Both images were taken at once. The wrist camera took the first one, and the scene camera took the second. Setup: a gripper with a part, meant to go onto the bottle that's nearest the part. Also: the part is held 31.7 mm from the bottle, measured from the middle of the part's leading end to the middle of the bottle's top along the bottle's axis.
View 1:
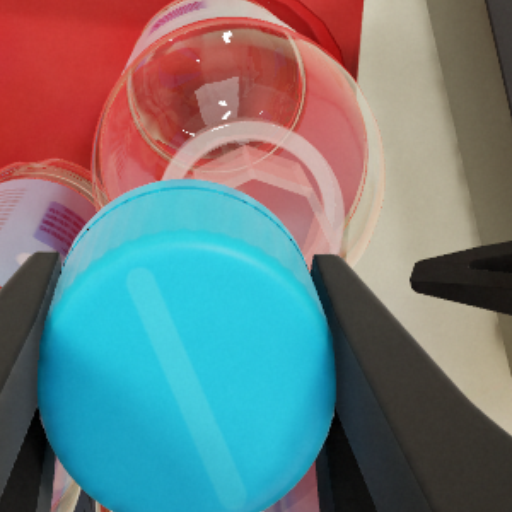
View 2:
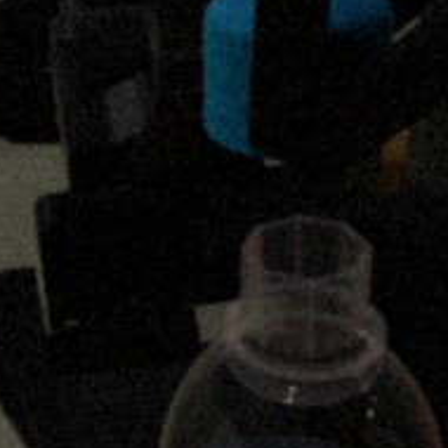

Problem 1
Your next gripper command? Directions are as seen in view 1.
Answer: Shift the part 10.3 mm to the right and 4.7 mm further from the camera. Then slide it straight on.
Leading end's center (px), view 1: [184, 307]
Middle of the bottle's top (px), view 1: [257, 250]
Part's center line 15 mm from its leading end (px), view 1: [186, 363]
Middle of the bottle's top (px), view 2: [305, 247]
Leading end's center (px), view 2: [294, 120]
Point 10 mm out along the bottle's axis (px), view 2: [307, 201]
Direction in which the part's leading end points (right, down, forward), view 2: [0.09, 0.88, 0.47]
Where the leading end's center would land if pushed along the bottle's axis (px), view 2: [290, 279]
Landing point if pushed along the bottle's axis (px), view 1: [184, 228]
